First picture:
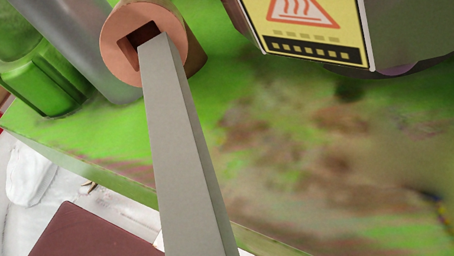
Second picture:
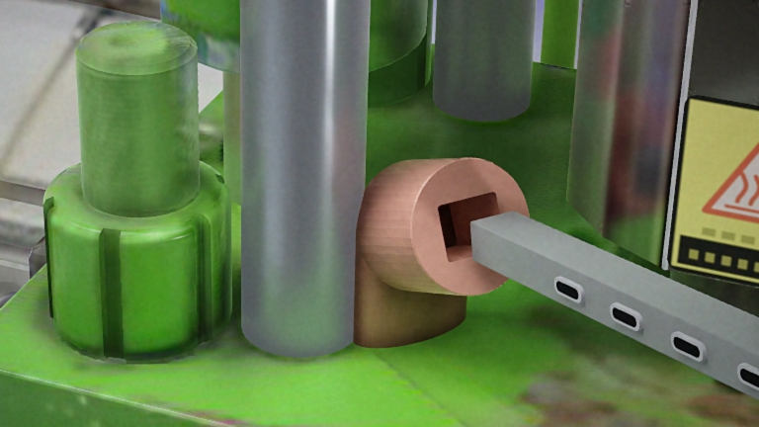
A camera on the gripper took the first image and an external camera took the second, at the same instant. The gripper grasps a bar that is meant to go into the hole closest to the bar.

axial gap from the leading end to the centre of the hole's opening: 2.2 mm
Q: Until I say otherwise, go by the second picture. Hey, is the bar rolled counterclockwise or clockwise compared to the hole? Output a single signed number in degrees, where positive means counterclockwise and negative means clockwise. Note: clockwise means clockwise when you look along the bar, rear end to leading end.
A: 0
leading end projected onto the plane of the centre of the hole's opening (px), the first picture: (158, 47)
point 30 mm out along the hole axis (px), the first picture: (141, 64)
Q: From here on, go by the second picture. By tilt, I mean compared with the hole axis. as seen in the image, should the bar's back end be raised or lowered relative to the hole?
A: it should be raised.
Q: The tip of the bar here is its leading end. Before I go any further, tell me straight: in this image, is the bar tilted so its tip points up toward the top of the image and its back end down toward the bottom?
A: Yes
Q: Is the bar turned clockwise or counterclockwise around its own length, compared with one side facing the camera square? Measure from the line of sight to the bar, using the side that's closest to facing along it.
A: counterclockwise
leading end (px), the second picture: (492, 235)
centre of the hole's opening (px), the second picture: (471, 226)
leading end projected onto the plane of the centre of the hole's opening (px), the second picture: (488, 235)
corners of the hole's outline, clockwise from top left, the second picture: (437, 206), (495, 191), (506, 247), (448, 263)
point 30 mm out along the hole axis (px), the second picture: (526, 228)
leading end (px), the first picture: (157, 49)
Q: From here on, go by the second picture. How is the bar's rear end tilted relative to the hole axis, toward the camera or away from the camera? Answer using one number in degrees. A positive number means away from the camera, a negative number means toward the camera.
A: +2
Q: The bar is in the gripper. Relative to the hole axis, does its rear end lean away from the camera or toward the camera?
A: away
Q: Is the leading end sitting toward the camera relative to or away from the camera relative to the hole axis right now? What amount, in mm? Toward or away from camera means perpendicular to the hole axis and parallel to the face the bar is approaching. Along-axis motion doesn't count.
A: away, 5.7 mm
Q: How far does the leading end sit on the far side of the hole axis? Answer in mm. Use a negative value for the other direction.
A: +5.7
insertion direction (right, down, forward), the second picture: [-0.46, -0.01, 0.89]
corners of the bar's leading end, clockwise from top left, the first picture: (136, 46), (165, 30), (179, 51), (150, 67)
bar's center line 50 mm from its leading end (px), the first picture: (171, 109)
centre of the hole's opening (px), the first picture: (144, 46)
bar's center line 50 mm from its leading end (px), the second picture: (590, 280)
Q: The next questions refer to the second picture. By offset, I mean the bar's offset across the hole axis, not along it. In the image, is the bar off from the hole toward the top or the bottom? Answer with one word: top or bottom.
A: bottom
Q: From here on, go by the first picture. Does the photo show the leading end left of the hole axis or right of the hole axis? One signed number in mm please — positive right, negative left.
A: +6.0
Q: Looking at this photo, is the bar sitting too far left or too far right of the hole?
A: It's sitting too far right.
